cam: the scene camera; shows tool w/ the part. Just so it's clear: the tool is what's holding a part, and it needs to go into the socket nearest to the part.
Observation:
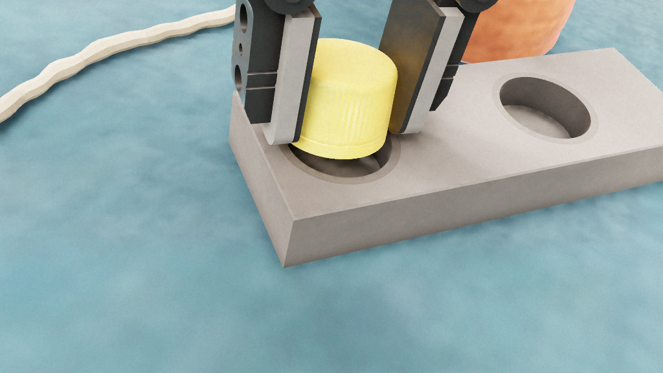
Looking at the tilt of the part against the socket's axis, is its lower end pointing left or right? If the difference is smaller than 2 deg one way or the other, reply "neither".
Right
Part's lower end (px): [332, 128]
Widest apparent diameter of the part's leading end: 107 px
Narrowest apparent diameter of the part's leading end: 55 px
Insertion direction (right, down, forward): [-0.18, 0.68, 0.71]
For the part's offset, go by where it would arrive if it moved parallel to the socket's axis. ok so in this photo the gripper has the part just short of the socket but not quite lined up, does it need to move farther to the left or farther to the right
farther to the right
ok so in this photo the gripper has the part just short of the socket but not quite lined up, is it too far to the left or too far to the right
too far to the left
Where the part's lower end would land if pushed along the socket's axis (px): [330, 137]
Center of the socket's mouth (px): [338, 138]
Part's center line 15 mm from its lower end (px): [340, 79]
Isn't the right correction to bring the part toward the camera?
No
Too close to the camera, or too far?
Too close.
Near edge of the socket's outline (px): [330, 175]
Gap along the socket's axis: 3.5 mm
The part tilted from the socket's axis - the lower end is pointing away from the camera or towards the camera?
Towards
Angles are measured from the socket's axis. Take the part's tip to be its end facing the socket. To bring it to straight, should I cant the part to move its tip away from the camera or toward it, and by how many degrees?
Tip away from the camera, 9°
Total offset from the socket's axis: 2.5 mm
